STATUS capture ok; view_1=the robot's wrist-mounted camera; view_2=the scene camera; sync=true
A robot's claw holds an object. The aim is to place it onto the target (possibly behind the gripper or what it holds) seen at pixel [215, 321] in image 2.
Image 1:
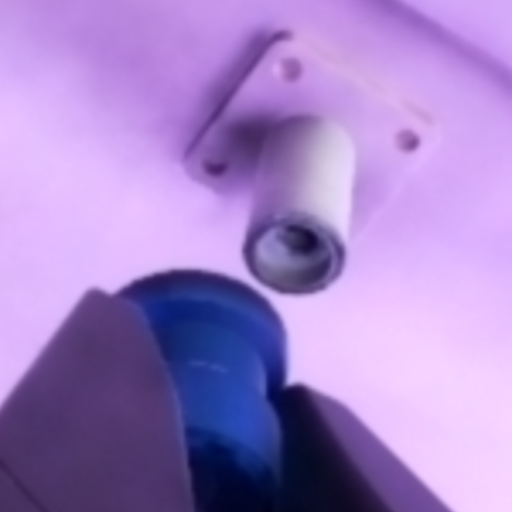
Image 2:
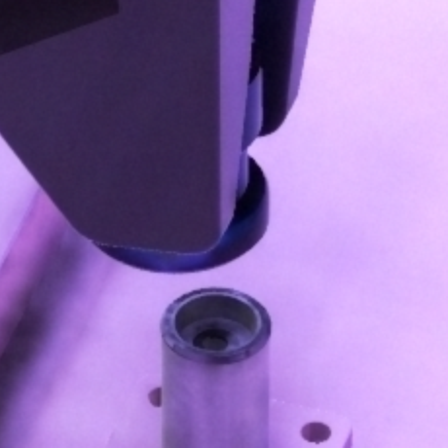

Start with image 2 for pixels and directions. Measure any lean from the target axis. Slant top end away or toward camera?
toward
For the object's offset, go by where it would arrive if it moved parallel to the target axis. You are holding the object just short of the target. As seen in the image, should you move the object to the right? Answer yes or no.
Yes
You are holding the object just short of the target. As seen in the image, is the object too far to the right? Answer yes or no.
No
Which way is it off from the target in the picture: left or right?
Left
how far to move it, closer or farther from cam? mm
farther, 6.9 mm
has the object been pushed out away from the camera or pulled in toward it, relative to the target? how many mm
pulled in toward the camera, 6.9 mm
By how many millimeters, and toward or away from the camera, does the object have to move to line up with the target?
6.9 mm away from the camera.
